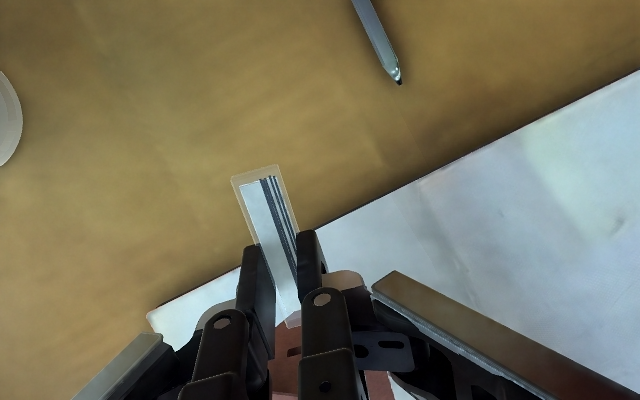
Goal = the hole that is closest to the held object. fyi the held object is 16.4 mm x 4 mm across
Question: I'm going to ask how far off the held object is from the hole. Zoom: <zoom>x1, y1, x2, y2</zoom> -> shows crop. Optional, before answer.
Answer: <zoom>230, 170, 430, 370</zoom>
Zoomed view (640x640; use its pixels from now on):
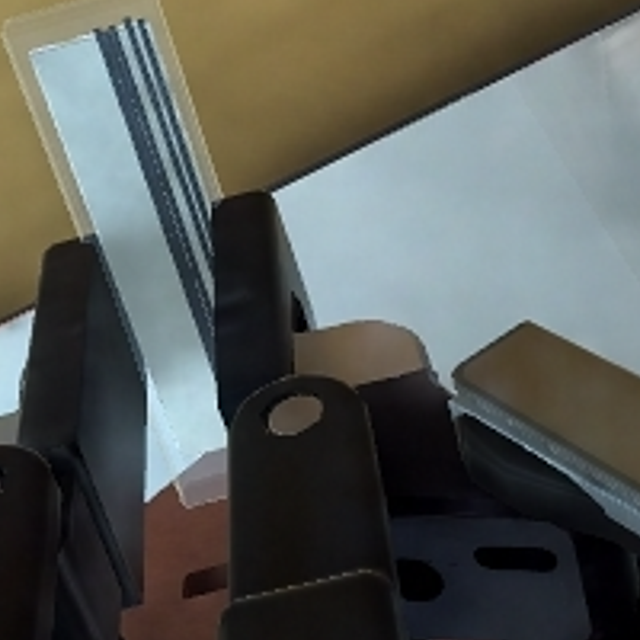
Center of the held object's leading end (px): (246, 483)
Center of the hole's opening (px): (255, 567)
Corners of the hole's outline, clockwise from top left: (184, 574), (328, 534), (329, 559), (180, 600)
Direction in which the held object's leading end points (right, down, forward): [0.25, 0.87, 0.43]
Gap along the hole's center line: 6.8 mm
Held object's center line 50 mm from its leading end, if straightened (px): (123, 108)
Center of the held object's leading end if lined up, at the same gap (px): (239, 516)
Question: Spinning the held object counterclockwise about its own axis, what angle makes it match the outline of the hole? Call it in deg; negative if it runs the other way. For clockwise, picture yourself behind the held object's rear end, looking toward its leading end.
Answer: -1
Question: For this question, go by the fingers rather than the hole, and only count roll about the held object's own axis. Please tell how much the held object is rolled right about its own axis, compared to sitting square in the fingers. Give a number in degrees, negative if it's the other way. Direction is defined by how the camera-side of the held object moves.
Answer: 2
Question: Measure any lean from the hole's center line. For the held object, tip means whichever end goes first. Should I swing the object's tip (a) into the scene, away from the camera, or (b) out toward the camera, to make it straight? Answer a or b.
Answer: b
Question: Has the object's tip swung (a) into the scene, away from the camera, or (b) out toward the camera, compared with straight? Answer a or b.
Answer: a
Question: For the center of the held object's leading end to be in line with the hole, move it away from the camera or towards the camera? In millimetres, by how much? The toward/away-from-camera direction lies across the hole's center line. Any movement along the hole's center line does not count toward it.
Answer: Towards, 8.0 mm
